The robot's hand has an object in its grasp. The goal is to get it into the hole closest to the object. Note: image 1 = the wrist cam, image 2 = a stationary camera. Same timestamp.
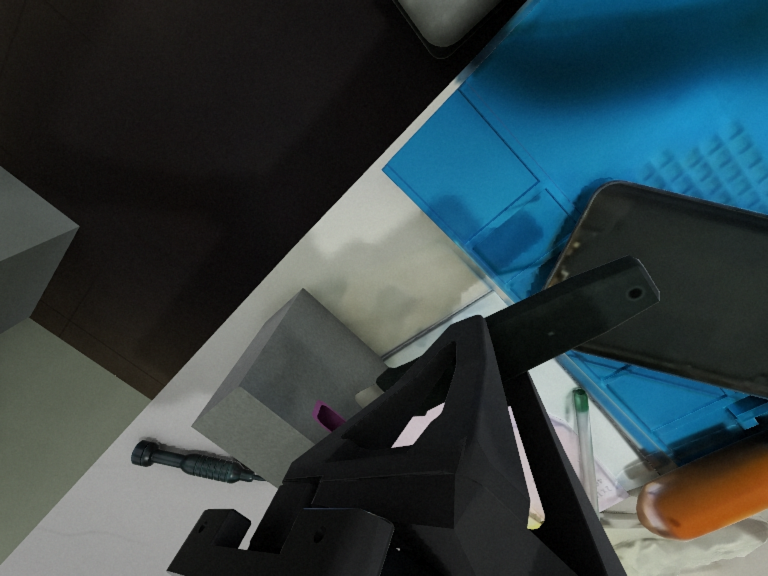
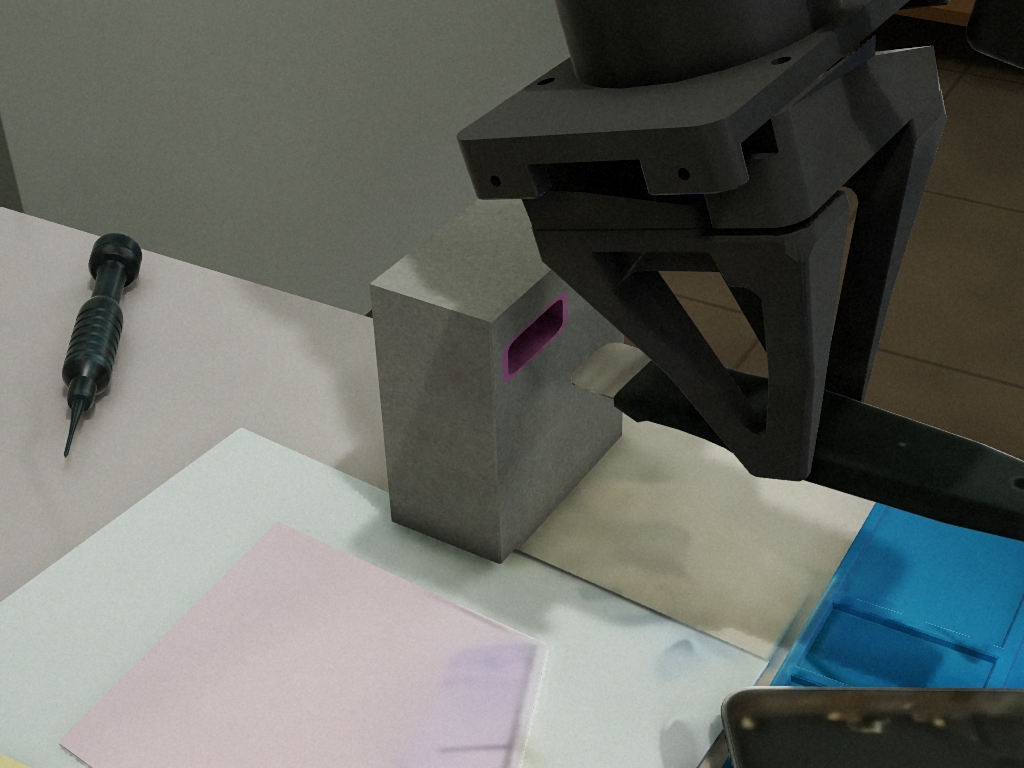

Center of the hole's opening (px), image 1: (341, 428)
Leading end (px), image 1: (366, 411)
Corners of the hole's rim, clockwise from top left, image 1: (322, 402), (365, 437), (361, 455), (316, 419)
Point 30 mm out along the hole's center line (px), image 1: (388, 398)
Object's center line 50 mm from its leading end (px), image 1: (460, 366)
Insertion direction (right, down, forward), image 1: [-0.71, 0.57, 0.42]
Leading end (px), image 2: (586, 360)
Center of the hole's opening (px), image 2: (536, 336)
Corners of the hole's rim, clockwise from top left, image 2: (507, 346), (562, 295), (562, 327), (508, 378)
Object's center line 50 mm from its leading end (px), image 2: (758, 416)
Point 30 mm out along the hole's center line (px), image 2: (638, 368)
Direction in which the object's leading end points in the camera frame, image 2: [-0.80, -0.28, 0.53]
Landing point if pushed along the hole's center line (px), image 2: (535, 343)
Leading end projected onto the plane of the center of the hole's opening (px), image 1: (343, 426)

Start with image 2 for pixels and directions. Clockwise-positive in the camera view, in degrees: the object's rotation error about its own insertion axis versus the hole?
-2.0°

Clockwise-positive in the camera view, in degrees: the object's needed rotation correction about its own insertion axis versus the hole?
2.0°

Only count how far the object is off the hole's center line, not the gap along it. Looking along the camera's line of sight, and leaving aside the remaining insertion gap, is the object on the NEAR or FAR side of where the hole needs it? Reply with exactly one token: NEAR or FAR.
FAR

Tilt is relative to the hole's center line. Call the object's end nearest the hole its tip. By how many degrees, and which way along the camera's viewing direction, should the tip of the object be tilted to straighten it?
5.8° toward the camera

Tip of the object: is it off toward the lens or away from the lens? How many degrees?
Away from the lens, 5.8°
